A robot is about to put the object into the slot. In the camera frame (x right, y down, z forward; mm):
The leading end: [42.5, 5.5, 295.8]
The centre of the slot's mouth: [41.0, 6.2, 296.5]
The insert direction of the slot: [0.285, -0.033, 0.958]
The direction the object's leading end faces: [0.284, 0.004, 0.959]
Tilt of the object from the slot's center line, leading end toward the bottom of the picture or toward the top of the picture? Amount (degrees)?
down, 2°

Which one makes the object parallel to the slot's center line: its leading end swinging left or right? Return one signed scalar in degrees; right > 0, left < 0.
0

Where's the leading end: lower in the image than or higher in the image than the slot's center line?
higher

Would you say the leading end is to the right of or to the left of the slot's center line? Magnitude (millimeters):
right, 1.6 mm
